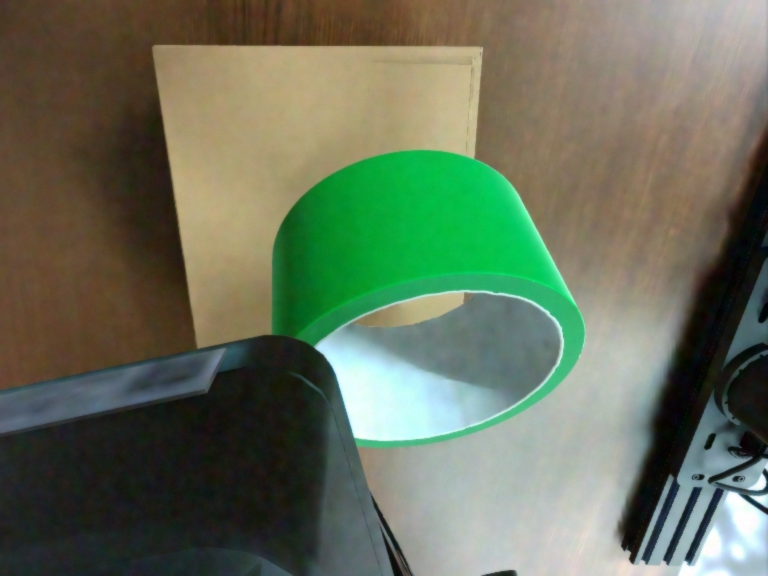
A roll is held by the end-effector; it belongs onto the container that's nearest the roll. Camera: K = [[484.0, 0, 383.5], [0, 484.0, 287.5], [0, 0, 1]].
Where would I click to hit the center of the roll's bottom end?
(402, 260)

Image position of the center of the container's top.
(328, 271)

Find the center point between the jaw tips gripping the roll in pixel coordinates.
(292, 356)

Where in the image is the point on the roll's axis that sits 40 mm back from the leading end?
(424, 354)

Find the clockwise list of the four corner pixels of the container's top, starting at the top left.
(148, 41), (484, 45), (455, 434), (210, 442)

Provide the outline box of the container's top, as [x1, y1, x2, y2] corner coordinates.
[148, 41, 484, 442]

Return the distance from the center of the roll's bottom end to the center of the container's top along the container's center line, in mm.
58.5 mm

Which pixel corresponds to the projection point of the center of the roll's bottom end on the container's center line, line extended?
(321, 323)

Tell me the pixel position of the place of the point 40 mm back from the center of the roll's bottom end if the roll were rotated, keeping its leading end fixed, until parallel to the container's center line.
(416, 305)

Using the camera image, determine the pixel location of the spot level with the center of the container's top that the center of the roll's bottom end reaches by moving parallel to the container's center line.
(390, 221)

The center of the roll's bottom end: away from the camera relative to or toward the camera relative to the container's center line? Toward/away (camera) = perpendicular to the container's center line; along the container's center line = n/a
Toward

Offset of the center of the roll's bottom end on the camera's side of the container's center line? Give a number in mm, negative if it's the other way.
23.1

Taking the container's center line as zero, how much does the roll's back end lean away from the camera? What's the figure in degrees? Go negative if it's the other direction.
27.4

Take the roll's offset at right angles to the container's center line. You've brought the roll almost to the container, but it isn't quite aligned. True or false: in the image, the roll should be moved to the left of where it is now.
True

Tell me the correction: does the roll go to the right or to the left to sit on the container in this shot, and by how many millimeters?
To the left, 30.4 millimeters

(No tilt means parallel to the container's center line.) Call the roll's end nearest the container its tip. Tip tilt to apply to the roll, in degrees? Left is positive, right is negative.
-4.6°

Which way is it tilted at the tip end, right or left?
left
